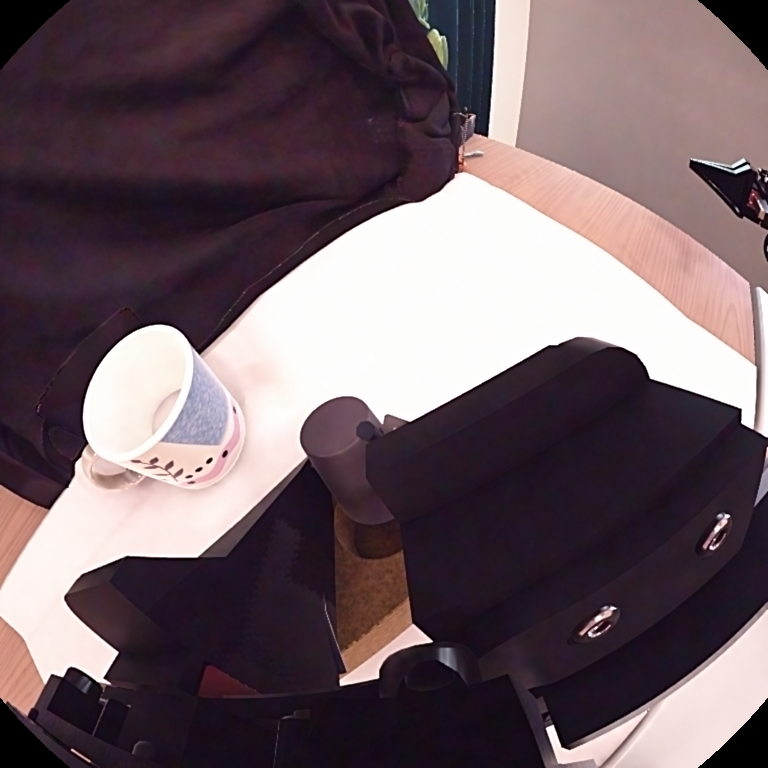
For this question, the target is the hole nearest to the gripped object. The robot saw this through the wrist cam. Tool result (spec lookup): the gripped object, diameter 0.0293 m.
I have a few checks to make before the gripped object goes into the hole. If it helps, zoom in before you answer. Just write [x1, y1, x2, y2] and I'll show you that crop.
[270, 370, 490, 590]
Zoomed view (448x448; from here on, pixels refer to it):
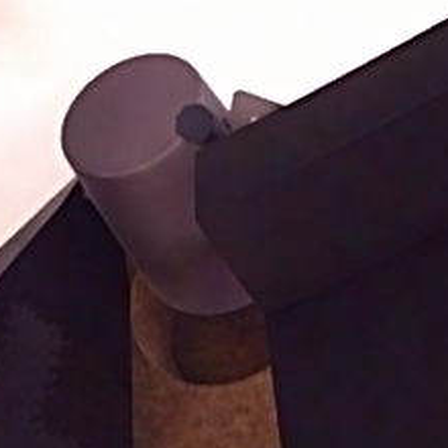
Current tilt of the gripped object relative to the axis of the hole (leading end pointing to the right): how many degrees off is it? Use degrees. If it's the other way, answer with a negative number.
2
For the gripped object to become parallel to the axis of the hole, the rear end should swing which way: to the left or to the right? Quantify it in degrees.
right, 2°
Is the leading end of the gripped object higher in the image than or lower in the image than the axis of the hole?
higher
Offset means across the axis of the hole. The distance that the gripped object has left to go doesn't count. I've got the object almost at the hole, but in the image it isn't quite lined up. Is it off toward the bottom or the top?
top
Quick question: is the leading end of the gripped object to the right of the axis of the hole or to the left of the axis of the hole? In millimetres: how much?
right, 2.9 mm
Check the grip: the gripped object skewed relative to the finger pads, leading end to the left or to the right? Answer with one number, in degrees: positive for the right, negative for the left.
-6
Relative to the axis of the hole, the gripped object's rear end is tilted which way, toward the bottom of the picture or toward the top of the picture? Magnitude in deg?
up, 4°
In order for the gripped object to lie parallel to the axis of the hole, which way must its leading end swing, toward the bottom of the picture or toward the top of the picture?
up
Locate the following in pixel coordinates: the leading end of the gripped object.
(219, 235)
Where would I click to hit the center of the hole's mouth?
(216, 294)
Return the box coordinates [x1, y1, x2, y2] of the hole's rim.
[129, 209, 310, 385]
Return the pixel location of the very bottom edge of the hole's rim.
(215, 385)
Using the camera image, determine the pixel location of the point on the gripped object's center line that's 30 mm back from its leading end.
(143, 131)
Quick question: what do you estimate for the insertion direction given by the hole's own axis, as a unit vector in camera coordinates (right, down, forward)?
[0.30, 0.65, 0.70]
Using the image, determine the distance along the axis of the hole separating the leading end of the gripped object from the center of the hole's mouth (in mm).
7.7 mm
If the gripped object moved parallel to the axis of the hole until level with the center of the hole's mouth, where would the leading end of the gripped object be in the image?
(232, 253)
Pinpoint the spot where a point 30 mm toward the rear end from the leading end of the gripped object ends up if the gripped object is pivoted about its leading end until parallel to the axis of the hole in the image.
(149, 141)
